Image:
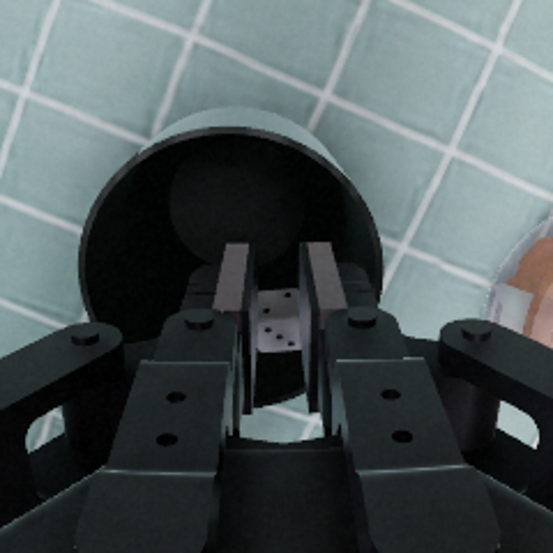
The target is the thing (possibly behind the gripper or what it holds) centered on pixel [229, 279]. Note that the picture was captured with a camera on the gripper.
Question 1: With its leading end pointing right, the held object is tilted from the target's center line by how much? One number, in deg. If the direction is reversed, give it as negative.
0.0
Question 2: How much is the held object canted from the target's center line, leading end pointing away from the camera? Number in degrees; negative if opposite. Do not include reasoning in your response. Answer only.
-17.2
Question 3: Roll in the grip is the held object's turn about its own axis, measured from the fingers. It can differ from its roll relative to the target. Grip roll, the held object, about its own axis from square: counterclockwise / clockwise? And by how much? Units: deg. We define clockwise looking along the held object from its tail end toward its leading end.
Counterclockwise, 4.3°
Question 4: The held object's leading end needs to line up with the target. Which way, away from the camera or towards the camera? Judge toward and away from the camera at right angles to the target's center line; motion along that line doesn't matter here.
Towards
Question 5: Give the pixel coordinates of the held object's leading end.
[278, 304]
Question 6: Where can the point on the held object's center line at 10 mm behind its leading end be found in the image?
[279, 333]
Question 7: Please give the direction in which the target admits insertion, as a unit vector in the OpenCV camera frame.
[-0.02, -0.23, 0.97]
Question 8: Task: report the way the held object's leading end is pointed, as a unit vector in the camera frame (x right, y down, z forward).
[-0.01, -0.51, 0.86]
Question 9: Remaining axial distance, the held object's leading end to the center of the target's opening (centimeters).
0.47 cm
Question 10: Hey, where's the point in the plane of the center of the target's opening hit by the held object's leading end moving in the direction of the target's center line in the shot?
[278, 296]
